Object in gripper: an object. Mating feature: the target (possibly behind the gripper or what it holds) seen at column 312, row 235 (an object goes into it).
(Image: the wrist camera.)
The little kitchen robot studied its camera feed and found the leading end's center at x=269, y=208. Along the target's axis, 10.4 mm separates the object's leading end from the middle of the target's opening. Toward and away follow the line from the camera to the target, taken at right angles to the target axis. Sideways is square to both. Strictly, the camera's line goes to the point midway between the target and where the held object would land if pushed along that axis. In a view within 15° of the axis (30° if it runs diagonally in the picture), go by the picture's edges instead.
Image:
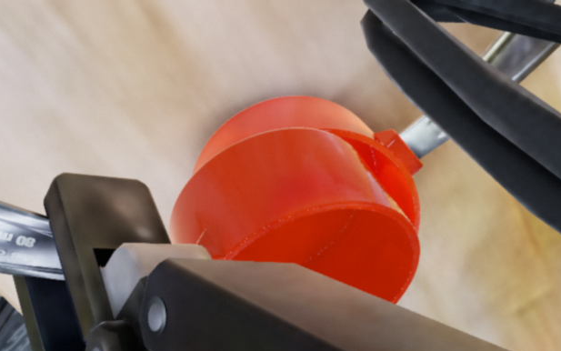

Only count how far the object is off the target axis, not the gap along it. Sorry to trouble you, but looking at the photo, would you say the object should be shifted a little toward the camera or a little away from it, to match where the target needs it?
away
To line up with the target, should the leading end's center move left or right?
right
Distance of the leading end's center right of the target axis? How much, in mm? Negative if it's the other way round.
-8.1
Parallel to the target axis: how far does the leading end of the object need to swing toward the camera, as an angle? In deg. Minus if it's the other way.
-17.4
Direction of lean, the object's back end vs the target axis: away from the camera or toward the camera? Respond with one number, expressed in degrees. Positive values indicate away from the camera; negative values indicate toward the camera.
17.4
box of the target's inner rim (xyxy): [203, 135, 414, 322]
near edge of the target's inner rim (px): x=271, y=146
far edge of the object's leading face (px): x=296, y=263
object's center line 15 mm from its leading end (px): x=286, y=245
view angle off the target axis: 34.6 degrees
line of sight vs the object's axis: 48.4 degrees
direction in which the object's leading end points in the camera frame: [-0.32, -0.65, 0.69]
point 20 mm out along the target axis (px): x=329, y=270
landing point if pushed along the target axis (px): x=262, y=191
